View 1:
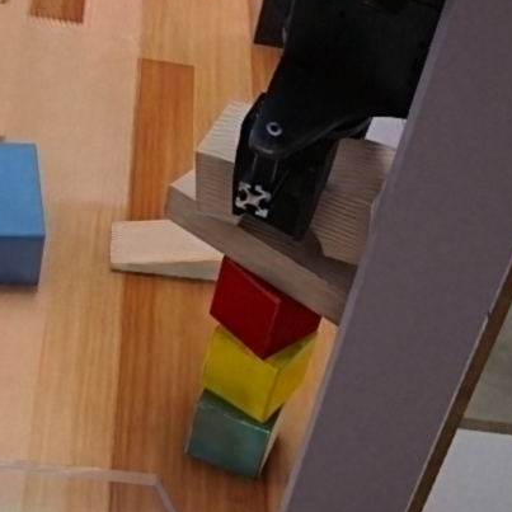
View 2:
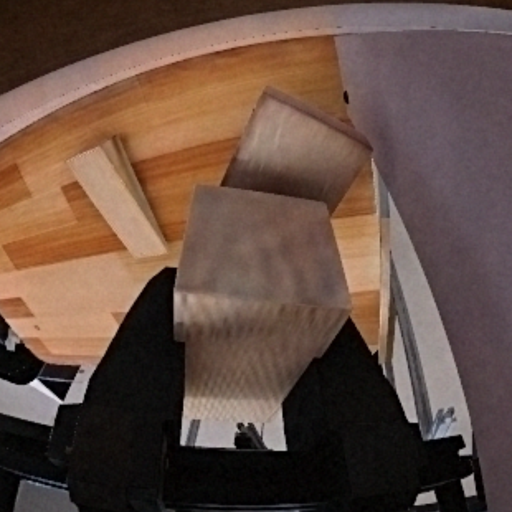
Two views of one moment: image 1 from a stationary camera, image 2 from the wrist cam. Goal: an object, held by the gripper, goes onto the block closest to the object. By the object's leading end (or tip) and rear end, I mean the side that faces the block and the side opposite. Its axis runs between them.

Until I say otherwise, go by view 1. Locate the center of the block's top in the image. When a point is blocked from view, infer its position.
(296, 230)

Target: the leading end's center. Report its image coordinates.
(295, 213)

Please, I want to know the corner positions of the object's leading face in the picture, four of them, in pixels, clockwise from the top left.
(230, 162), (394, 213), (365, 269), (195, 214)

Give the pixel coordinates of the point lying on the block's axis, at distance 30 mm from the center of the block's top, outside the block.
(315, 160)

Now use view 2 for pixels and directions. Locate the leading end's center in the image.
(240, 283)

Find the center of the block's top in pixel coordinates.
(242, 262)

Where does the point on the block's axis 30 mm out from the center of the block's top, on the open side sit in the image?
(222, 344)

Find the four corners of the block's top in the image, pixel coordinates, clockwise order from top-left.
(260, 91), (375, 150), (233, 360), (161, 332)

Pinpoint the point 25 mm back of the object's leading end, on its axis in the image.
(239, 366)

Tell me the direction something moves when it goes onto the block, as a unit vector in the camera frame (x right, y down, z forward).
[0.12, -0.63, 0.77]

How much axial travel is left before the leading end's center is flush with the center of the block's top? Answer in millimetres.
7.1 mm

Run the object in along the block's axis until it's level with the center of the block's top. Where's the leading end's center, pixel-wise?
(244, 267)

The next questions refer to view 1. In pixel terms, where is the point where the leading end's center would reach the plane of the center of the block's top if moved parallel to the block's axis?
(290, 229)

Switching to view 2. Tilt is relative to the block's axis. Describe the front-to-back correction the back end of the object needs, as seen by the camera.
Leaning toward the camera

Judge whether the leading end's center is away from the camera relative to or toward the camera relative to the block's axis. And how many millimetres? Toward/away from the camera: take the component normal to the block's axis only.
away, 1.6 mm

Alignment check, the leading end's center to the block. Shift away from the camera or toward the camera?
toward

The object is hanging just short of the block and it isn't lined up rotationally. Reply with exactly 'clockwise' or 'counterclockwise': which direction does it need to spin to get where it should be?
clockwise

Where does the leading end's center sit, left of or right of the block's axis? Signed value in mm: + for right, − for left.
0.9

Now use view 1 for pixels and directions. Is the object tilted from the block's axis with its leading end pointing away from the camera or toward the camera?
away

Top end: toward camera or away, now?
toward
